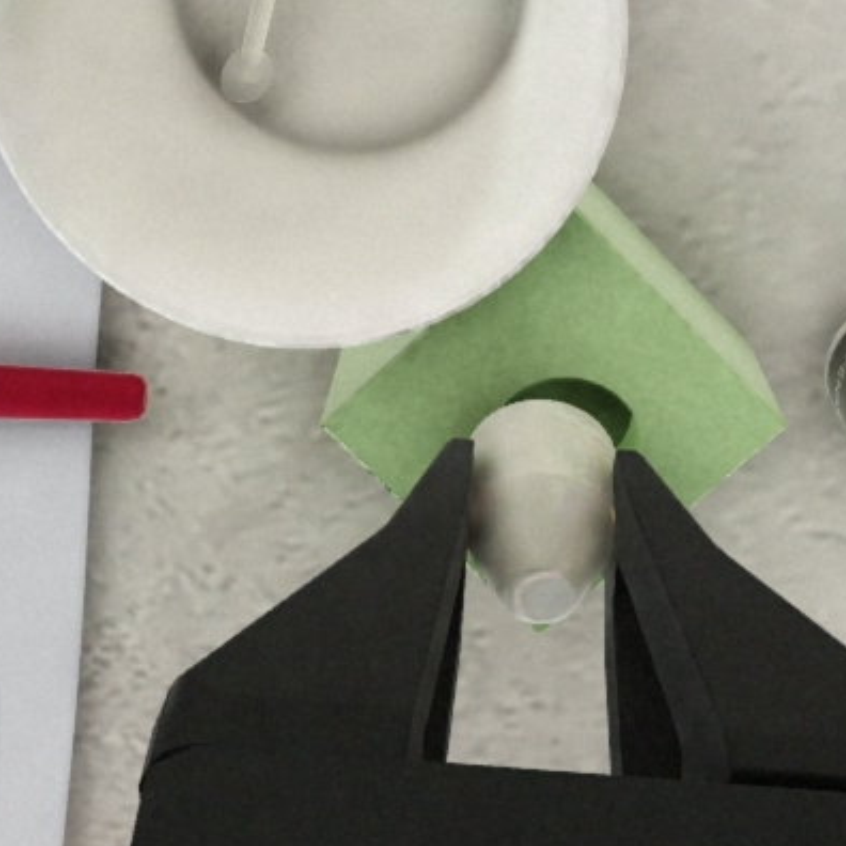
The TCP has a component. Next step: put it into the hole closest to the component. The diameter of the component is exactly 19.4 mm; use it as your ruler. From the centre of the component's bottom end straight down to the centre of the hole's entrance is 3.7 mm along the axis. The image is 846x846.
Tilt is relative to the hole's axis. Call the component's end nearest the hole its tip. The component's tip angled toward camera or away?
toward

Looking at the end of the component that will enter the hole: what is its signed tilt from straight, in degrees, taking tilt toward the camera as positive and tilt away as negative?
13°

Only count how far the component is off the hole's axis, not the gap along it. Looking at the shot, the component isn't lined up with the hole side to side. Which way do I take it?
Right
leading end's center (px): (540, 459)
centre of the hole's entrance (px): (565, 449)
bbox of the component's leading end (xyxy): [465, 397, 615, 519]
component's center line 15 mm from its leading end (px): (540, 535)
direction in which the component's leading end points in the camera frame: [0.05, -0.46, 0.89]
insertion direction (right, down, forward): [0.03, -0.24, 0.97]
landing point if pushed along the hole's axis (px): (539, 448)
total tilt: 13 degrees
